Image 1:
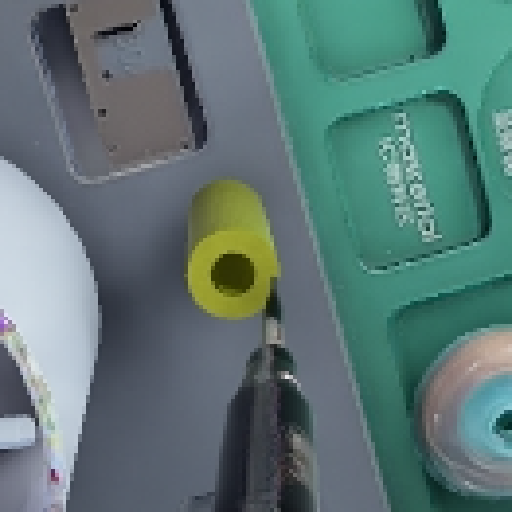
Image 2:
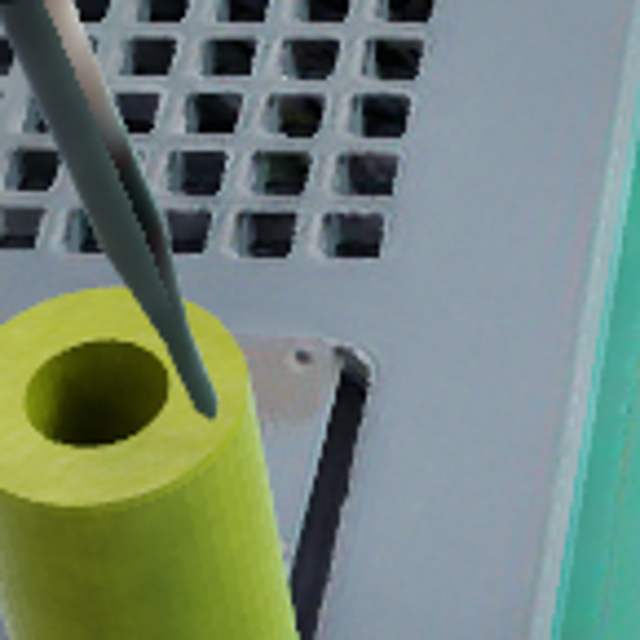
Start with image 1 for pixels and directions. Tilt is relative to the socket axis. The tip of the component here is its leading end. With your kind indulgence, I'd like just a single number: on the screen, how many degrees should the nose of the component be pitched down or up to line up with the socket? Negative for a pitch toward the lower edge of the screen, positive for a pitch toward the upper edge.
-7°
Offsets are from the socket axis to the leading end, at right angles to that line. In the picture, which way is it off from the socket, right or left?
right
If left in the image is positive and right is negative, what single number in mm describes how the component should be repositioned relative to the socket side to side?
+7.2 mm
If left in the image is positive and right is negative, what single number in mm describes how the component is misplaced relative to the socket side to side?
-7.2 mm
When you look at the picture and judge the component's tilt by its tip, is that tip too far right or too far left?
The tip is too far right.
